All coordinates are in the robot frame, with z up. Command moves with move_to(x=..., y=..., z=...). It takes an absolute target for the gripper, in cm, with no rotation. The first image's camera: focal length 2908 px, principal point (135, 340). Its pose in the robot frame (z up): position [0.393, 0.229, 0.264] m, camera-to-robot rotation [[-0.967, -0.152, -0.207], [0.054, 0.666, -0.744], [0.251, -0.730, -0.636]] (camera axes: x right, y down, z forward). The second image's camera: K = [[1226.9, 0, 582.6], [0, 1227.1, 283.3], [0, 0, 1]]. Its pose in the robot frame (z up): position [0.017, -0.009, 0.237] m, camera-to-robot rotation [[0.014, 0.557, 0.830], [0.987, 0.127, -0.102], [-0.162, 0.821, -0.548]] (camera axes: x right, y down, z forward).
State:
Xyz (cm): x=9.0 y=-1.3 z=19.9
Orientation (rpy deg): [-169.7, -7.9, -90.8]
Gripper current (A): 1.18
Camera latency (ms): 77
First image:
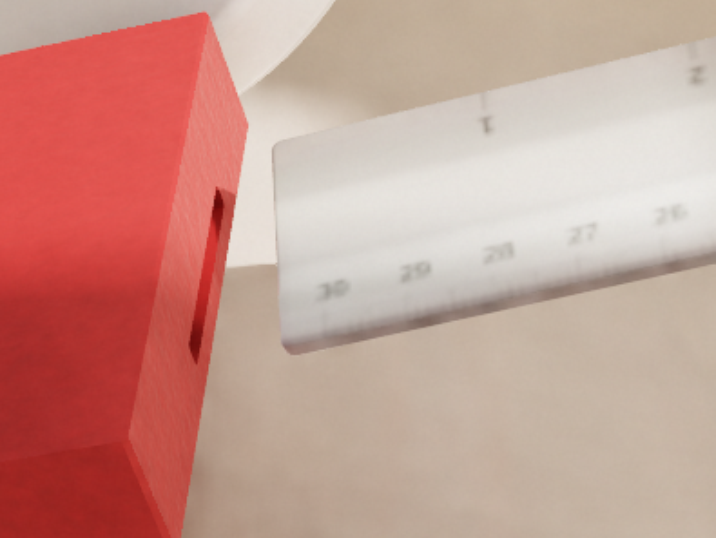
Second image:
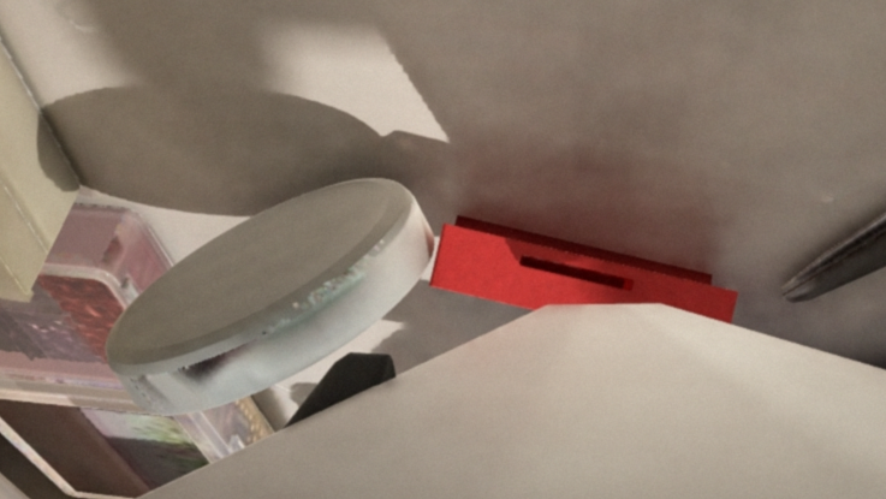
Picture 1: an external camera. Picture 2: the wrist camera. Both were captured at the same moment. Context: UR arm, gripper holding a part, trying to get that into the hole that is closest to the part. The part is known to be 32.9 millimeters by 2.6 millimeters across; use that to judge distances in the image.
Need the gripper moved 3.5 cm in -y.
move_to(x=9.0, y=-4.8, z=19.9)
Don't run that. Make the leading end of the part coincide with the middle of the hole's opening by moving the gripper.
move_to(x=9.4, y=-2.3, z=18.5)
